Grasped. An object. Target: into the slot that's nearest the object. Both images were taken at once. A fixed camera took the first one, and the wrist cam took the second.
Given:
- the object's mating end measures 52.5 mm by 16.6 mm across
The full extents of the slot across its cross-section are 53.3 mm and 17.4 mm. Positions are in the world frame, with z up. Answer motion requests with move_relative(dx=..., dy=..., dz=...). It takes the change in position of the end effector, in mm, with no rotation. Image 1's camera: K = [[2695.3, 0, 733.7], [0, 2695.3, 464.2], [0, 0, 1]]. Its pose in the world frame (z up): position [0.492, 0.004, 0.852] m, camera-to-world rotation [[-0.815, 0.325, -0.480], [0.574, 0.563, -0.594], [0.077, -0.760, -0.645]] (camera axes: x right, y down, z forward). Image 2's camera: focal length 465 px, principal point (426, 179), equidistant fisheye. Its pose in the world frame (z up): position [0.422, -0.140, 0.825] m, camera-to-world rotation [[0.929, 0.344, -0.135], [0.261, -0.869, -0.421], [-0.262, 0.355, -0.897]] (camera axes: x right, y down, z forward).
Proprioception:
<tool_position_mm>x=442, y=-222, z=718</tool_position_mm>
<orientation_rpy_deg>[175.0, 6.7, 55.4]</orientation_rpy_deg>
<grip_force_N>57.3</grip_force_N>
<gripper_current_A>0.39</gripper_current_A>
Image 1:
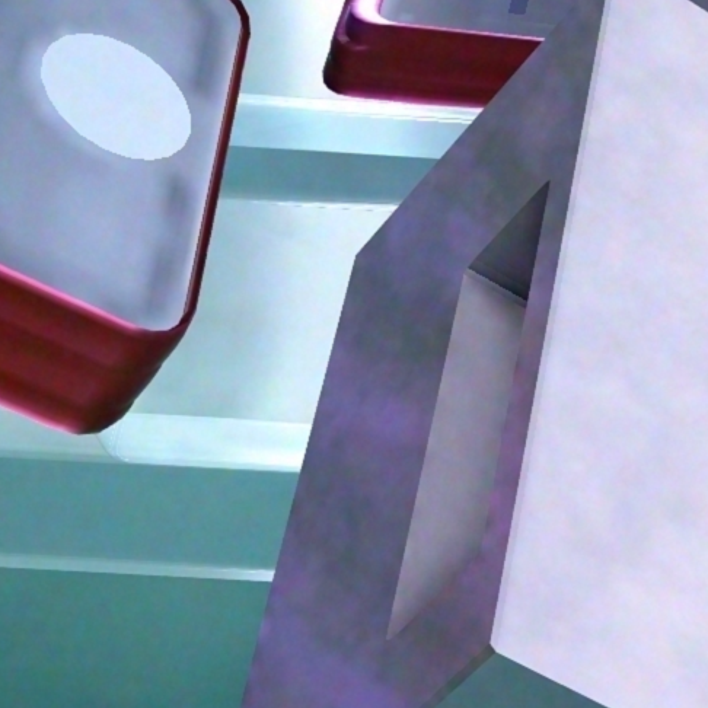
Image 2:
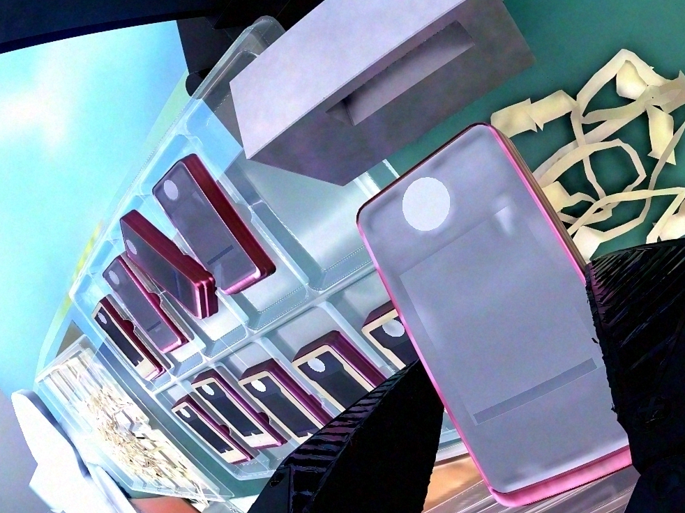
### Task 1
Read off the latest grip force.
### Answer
57.3 N

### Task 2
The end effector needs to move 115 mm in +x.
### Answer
move_relative(dx=115, dy=0, dz=0)
